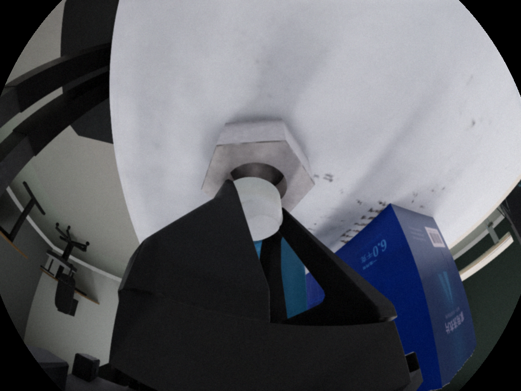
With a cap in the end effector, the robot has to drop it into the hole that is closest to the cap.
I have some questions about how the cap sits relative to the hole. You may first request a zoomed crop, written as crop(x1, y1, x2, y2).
crop(210, 160, 320, 270)
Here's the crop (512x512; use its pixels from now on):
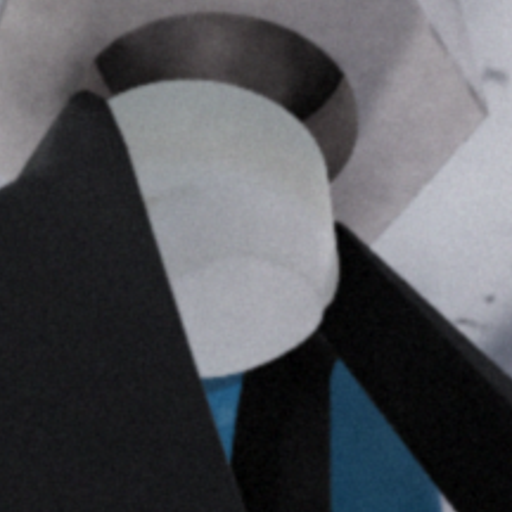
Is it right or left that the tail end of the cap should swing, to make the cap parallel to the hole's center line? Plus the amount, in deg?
0°
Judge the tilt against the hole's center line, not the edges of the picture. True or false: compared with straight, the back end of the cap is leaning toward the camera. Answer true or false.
true
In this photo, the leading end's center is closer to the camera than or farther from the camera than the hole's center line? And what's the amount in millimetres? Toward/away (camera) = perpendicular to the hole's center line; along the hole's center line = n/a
farther, 6 mm
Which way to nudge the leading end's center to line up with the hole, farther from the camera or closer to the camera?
closer
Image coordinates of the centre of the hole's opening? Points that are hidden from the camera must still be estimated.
x=215, y=128
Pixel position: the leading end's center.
x=192, y=190
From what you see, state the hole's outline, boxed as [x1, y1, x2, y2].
[73, 12, 358, 222]
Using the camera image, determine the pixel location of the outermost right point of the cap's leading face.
x=326, y=198
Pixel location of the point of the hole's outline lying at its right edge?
x=357, y=139
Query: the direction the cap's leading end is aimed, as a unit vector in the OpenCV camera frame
[0.01, -0.65, 0.76]
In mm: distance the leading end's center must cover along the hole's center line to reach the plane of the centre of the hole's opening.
5 mm
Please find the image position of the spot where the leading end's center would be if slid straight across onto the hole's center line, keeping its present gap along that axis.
x=213, y=158
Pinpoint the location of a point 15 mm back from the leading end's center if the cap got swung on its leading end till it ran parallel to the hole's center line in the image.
x=184, y=293
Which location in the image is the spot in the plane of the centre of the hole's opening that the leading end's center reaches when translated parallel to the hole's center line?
x=195, y=160
